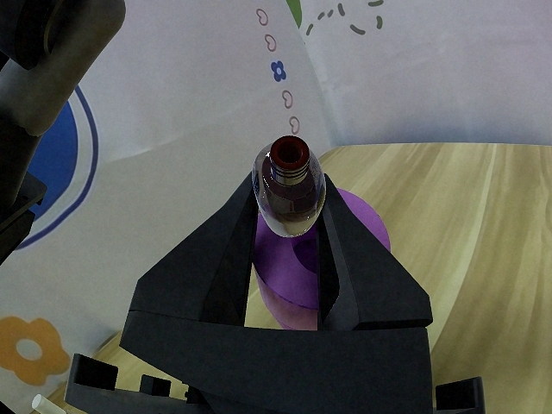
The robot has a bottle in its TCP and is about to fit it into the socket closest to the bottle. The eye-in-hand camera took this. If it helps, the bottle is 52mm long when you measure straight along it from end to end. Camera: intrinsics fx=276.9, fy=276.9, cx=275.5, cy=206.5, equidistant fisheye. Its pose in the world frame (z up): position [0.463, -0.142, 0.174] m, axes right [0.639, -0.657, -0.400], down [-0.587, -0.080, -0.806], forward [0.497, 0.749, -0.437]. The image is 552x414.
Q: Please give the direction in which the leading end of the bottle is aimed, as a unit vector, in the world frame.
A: [0.31, 0.67, -0.67]
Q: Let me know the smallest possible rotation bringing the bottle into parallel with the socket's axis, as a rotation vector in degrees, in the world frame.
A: [-12, 12, 7]
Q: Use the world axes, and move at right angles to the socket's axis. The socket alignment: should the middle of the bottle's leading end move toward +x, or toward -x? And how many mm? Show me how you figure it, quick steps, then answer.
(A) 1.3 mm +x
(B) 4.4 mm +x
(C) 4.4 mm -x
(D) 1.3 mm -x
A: Move to the right ≈ 17.9 mm, along [0.52, -0.74, -0.43]
Move further from the camera ≈ -12.5 mm, along [0.85, 0.40, 0.34]
x: 17.9 × 0.52 + -12.5 × 0.85 = -1.3 mm
So: D
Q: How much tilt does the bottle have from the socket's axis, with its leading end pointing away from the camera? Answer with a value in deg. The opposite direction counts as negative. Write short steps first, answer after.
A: If it were straight, the bottle would be seen about 36° from end-on
It's seen about 18° from end-on
Its rear end leans 36 - 18 = 18° nearer to the camera, so its leading end points further from the camera
So: 18
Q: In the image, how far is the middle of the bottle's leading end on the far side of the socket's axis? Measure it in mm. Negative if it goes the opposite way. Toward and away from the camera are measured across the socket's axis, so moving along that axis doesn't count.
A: 12.5
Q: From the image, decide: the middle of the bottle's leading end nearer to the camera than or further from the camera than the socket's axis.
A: Further
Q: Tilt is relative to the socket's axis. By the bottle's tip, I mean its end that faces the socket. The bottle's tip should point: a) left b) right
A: b
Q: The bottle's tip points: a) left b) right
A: a
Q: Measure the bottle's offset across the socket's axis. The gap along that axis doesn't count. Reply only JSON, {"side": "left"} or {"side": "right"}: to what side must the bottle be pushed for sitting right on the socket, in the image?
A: {"side": "right"}
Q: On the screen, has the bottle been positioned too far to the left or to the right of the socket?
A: It has been positioned too far to the left.
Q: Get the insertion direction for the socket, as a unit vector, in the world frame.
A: [0.08, 0.54, -0.84]
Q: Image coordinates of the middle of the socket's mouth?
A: (322, 239)
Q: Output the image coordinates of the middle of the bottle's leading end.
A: (287, 205)
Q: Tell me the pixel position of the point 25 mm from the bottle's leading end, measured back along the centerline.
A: (288, 185)
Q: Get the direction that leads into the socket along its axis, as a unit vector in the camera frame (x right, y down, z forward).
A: [0.03, 0.59, 0.81]
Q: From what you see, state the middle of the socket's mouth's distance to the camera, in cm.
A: 13.1 cm
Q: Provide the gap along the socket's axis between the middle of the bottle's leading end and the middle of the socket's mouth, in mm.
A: 7.0
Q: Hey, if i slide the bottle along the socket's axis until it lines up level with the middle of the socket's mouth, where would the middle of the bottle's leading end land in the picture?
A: (287, 214)
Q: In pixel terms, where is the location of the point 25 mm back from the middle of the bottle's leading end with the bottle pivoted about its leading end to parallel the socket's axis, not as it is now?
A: (287, 169)
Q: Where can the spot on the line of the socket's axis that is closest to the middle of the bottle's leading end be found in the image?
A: (323, 231)
